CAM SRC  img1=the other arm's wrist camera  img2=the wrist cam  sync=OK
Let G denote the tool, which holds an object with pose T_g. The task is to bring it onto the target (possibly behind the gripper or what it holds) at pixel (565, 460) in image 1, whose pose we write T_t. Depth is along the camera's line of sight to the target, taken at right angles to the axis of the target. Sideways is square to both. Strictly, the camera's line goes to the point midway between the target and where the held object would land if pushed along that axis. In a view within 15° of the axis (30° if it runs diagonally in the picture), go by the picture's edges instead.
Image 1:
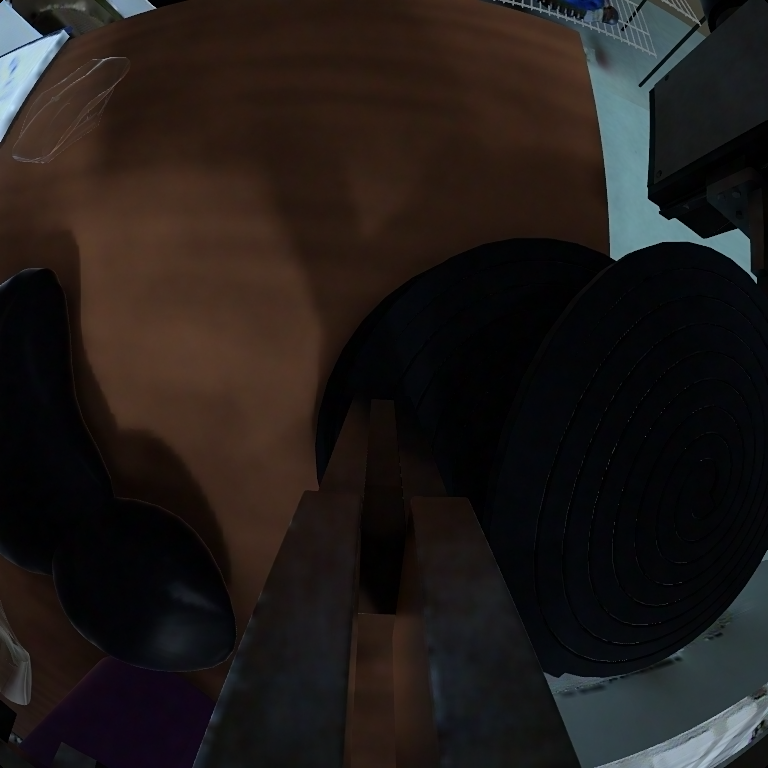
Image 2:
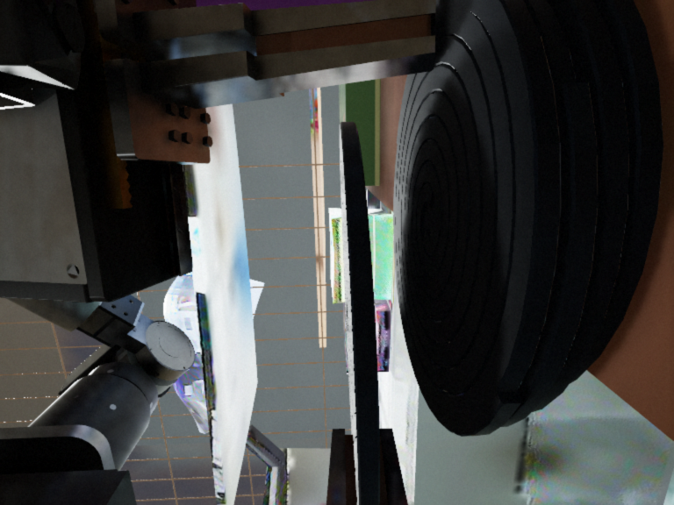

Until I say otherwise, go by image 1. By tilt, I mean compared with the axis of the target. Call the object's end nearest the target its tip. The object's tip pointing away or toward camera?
toward
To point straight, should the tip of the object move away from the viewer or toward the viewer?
away
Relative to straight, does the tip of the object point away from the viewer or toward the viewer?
toward
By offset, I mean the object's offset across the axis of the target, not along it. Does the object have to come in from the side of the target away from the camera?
Yes
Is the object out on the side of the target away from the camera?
Yes
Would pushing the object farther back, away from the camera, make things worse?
Yes
